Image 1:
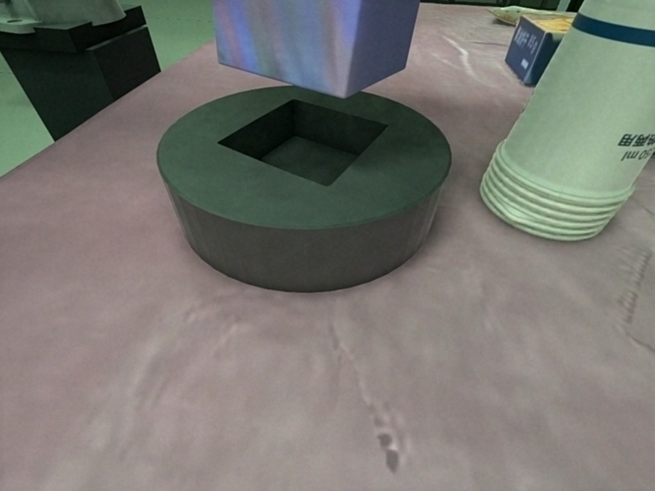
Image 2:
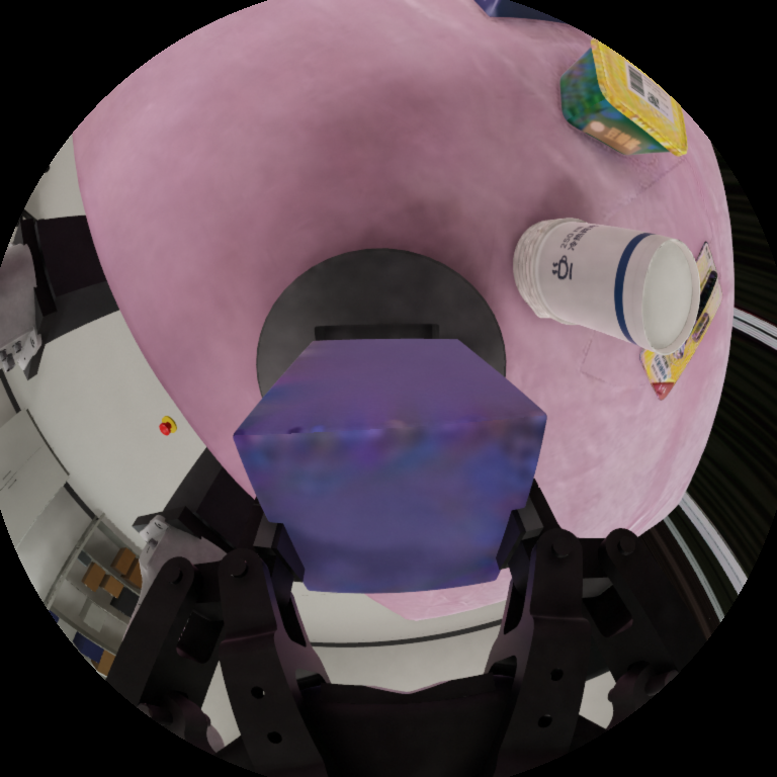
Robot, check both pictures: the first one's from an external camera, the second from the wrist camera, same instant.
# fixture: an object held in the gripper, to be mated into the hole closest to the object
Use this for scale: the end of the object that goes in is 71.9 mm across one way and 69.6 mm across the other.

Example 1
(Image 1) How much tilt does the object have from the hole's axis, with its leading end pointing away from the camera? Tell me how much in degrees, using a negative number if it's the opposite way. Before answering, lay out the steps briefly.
If it were straight, the object would be seen about 74° from end-on
It's seen about 78° from end-on
Its tail end leans 78 - 74 = 4° further from the camera, so its leading end points nearer to the camera
=> -4
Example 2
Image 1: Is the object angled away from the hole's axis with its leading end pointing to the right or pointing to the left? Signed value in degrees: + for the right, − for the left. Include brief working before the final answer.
Leading end at (318, 67)
20 mm back along its center line: (321, 17)
If it were straight, that would be at (318, 18)
The difference has a component of 2.7 px to the right
At about 2.24 px/mm, that's 2.7 / 2.24 = 1.2 mm
Its tail end leans asin(1.2 / 20) = 3° that way, so its leading end points to the left
=> -3
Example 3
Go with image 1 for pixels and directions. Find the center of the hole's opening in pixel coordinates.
(307, 134)
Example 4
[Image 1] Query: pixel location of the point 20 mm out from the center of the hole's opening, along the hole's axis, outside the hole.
(306, 97)
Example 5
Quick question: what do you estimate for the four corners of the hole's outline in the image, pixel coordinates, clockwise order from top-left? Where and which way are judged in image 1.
(210, 143), (293, 98), (393, 126), (327, 187)
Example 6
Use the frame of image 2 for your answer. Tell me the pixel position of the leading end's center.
(389, 411)
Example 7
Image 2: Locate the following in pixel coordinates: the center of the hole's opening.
(380, 385)
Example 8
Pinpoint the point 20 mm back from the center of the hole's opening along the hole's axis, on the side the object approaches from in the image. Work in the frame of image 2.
(379, 402)
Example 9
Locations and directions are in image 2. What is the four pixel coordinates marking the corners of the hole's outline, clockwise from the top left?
(314, 326), (443, 323), (435, 434), (328, 435)
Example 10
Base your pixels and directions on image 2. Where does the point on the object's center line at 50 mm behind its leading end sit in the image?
(391, 478)
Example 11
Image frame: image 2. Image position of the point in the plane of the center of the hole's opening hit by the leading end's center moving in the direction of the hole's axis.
(388, 380)
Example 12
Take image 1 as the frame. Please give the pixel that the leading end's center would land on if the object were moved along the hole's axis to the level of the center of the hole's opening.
(317, 134)
